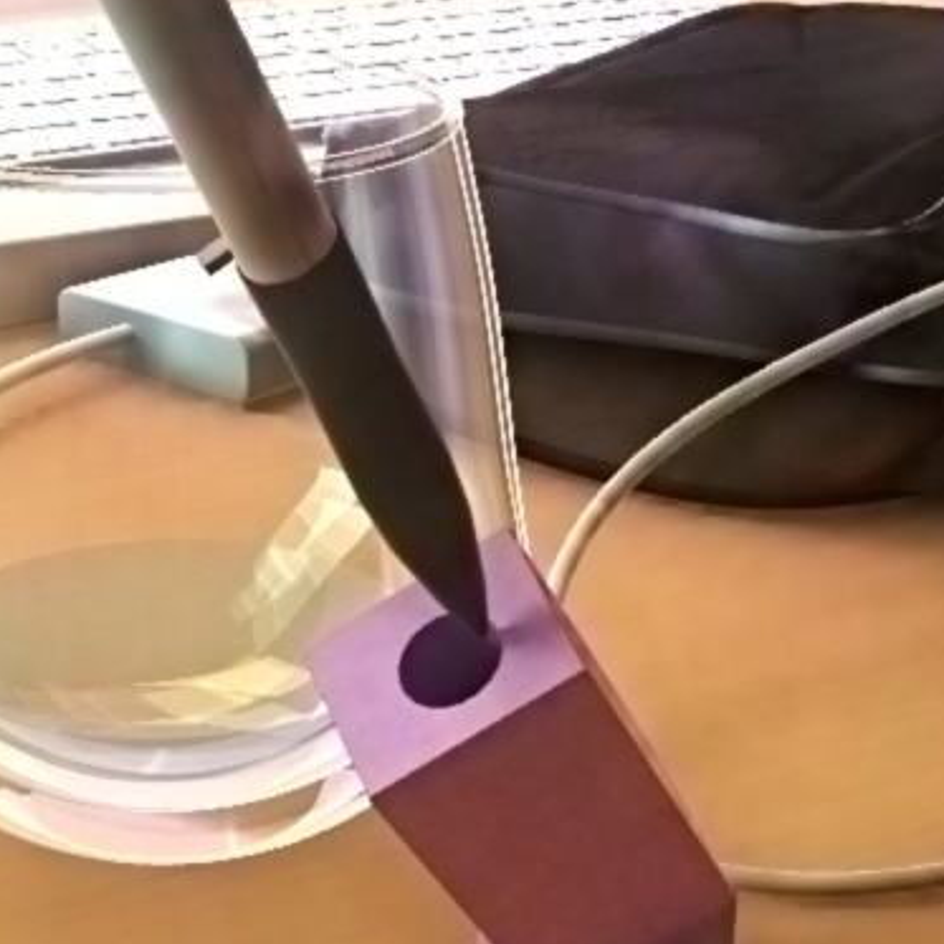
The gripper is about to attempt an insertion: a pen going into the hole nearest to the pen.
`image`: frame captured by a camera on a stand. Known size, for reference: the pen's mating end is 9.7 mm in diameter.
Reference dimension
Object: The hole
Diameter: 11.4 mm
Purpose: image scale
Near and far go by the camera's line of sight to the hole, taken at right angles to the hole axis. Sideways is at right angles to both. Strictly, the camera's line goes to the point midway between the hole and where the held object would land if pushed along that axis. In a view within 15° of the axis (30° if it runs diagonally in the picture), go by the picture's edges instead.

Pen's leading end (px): [482, 631]
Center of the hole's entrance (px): [450, 659]
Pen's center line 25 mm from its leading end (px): [394, 456]
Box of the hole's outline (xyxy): [398, 611, 502, 708]
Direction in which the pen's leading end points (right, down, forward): [0.33, 0.55, 0.77]
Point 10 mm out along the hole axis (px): [410, 605]
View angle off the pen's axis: 46°
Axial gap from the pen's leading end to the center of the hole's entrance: 1.7 mm
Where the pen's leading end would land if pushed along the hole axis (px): [488, 640]
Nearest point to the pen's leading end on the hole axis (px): [443, 650]
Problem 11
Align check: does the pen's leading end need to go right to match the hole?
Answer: No
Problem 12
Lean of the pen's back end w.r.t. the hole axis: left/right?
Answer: Right
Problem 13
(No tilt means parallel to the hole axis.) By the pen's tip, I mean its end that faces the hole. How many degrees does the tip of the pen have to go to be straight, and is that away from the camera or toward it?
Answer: 6°, away from the camera
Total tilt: 8°
